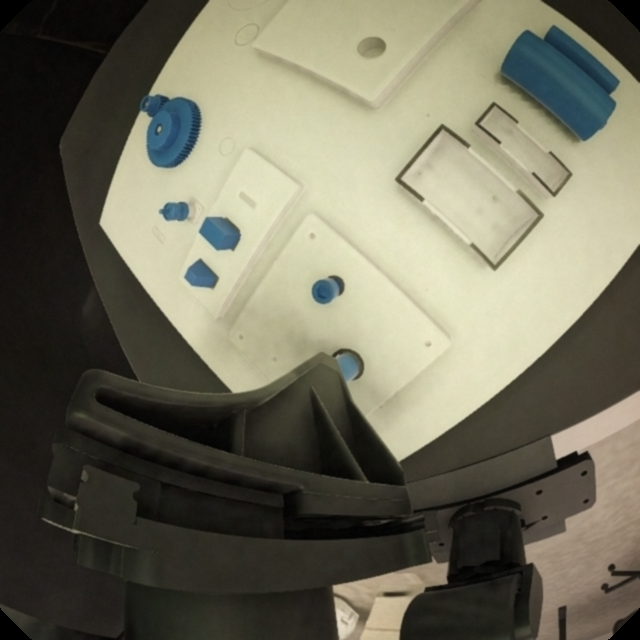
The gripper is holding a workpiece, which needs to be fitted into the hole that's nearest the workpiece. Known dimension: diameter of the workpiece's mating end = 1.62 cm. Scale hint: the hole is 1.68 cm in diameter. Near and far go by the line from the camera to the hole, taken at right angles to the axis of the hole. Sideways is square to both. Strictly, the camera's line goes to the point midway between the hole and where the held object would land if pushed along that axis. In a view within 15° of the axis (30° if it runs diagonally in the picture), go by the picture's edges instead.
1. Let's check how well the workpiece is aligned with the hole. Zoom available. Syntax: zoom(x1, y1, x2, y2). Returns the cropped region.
zoom(290, 300, 390, 400)
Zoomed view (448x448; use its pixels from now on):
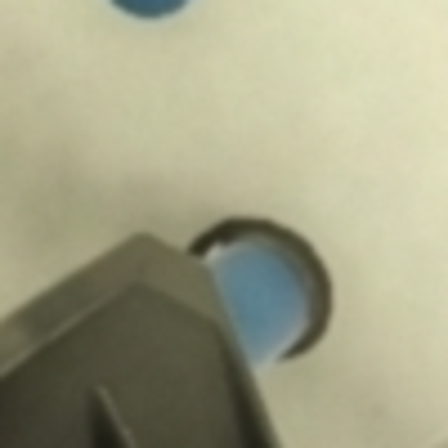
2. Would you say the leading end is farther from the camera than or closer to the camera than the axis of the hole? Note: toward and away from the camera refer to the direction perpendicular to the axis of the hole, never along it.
Closer
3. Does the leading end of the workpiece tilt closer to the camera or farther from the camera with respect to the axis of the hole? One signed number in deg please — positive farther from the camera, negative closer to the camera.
+4
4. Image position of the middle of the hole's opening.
[256, 291]
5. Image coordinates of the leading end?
[254, 299]
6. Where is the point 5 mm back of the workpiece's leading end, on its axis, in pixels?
[239, 309]
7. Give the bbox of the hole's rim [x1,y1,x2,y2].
[198, 233, 316, 346]
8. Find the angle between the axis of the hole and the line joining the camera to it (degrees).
30 degrees
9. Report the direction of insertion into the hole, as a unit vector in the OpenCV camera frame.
[0.38, -0.27, 0.88]
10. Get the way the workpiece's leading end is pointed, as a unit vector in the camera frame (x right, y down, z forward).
[0.47, -0.13, 0.87]
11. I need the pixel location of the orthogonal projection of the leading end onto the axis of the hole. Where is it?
[244, 307]
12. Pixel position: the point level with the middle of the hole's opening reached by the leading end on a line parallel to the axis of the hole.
[266, 283]
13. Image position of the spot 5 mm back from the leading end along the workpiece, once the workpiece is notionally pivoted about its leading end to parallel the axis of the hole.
[242, 315]
